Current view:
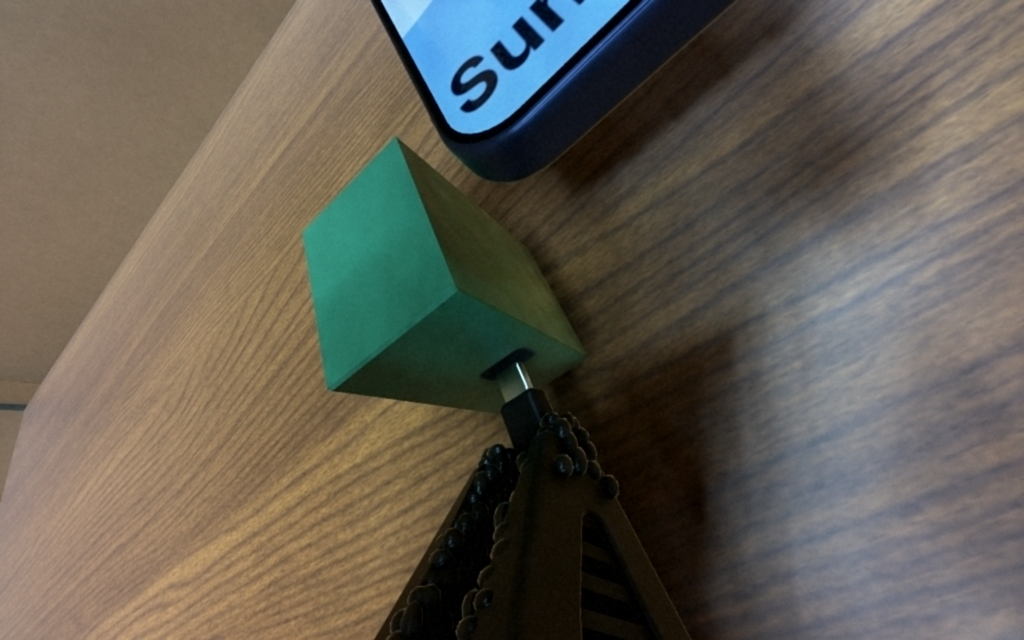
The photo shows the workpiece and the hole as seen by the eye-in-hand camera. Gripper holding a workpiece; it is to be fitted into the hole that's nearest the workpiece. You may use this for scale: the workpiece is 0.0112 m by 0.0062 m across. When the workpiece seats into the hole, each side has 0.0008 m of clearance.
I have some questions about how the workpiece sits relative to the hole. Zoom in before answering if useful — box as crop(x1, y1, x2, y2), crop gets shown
crop(430, 340, 570, 480)
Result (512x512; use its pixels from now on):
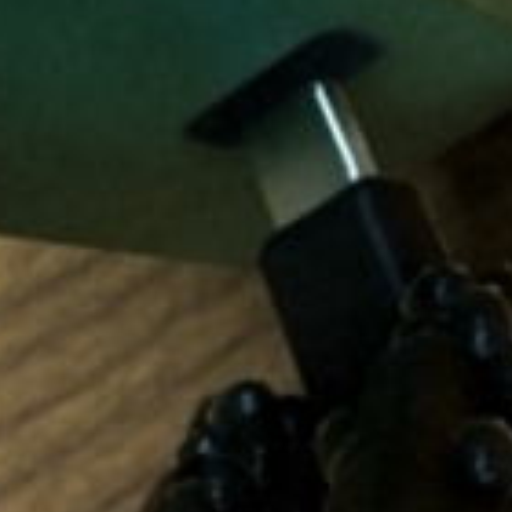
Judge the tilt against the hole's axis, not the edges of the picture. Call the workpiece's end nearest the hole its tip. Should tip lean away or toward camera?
away
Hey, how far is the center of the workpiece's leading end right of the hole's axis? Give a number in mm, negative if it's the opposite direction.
-0.2
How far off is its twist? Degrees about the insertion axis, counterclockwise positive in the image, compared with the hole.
+11
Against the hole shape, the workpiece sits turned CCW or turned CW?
CCW
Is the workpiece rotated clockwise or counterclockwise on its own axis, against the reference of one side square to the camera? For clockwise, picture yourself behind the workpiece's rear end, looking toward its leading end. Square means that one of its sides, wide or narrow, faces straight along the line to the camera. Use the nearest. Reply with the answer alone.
counterclockwise
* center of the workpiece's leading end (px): (285, 100)
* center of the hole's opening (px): (283, 90)
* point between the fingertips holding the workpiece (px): (374, 448)
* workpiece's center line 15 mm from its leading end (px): (374, 317)
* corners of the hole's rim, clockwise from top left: (176, 131), (329, 25), (388, 50), (242, 149)
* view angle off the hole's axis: 66°
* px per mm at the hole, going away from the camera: 6.3
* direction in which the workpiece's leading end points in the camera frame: [-0.37, -0.83, 0.42]
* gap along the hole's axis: 0.6 mm
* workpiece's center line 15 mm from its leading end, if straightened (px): (375, 311)
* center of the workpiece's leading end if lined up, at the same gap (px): (287, 98)
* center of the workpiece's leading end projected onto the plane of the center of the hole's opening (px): (282, 93)
